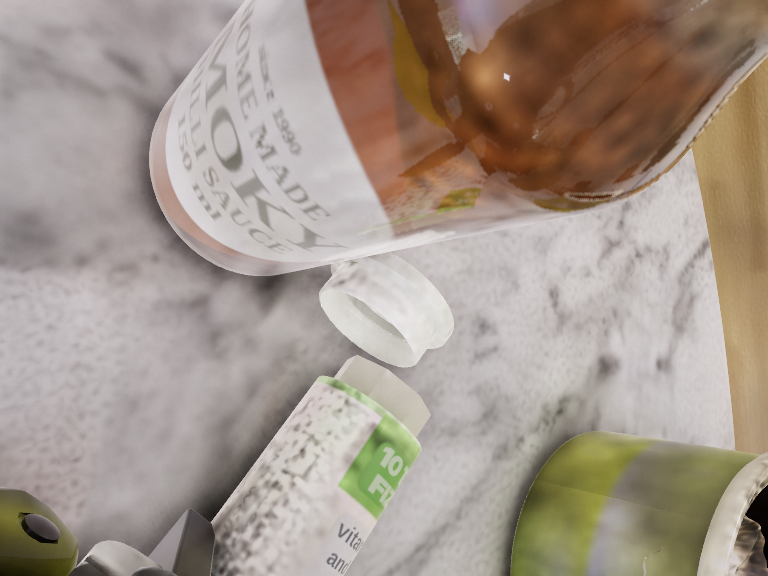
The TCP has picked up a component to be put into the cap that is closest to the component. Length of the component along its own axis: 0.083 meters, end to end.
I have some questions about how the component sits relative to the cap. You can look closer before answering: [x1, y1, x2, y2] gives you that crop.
[100, 106, 570, 576]
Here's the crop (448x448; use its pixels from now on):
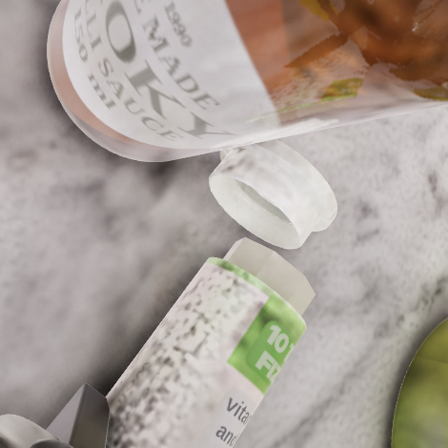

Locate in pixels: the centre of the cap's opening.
(253, 212)

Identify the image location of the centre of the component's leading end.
(274, 267)

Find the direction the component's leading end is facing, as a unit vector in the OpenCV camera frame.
[0.56, -0.73, 0.39]

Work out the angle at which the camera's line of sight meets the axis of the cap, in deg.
70 deg

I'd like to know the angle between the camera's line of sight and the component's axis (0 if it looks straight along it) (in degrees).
75 deg

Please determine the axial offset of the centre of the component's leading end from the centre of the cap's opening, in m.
0.007 m

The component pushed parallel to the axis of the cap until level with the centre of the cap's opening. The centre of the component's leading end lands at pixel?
(289, 246)

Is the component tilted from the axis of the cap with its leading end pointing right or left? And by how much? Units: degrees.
left, 1 deg

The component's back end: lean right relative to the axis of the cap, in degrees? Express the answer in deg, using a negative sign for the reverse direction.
+1

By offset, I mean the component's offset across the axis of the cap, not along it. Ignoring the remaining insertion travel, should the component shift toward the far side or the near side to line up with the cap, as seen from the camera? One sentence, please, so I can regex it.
It should shift toward the near side.

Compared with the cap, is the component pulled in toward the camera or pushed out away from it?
Pushed out
